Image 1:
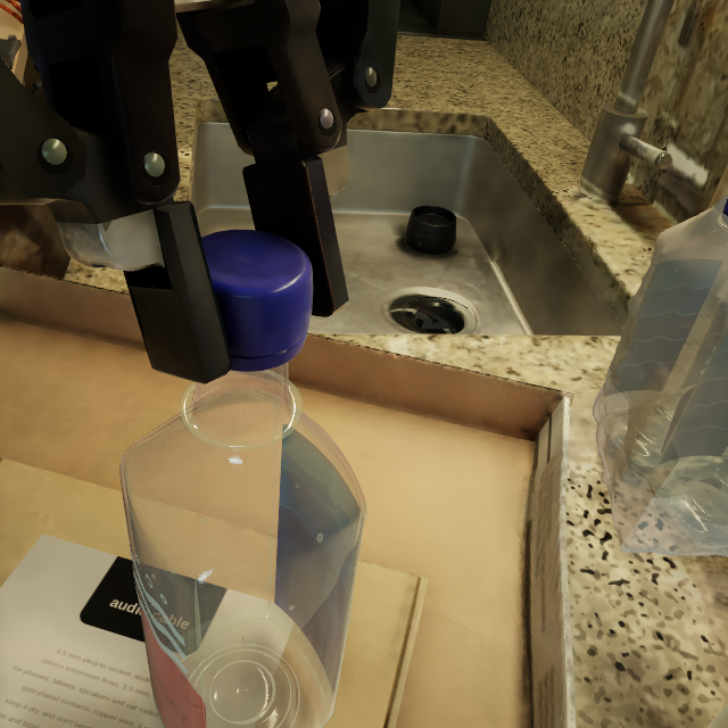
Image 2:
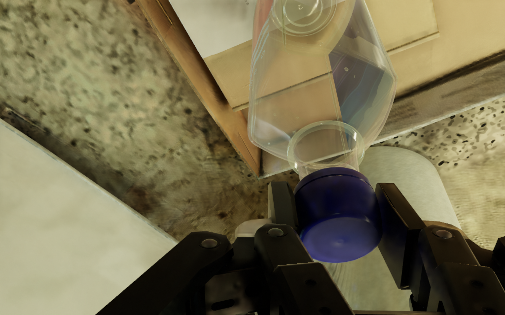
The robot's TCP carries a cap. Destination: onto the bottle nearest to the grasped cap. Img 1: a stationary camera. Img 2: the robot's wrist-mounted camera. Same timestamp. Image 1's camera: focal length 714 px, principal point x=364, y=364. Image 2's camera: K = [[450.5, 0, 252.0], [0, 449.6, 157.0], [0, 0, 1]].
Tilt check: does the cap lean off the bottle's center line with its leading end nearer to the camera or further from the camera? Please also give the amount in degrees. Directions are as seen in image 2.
Nearer, 2.4°

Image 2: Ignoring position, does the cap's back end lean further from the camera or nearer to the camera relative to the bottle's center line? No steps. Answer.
Further

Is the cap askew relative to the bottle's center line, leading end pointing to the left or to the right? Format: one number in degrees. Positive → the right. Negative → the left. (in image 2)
-1.1
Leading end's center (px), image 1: x=244, y=334
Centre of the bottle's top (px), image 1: x=242, y=348
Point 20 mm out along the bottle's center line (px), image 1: x=242, y=279
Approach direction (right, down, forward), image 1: [-0.10, 0.78, 0.61]
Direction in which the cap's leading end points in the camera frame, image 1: [-0.15, 0.78, 0.61]
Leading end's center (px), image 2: x=331, y=194
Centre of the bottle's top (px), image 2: x=330, y=184
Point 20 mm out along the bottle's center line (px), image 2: x=336, y=223
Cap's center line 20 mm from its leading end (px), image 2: x=339, y=237
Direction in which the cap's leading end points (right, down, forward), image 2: [0.00, -0.68, 0.73]
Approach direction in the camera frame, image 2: [0.02, -0.65, 0.76]
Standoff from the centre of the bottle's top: 4.7 mm
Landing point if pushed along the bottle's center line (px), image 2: x=330, y=185
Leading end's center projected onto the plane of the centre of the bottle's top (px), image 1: x=244, y=350
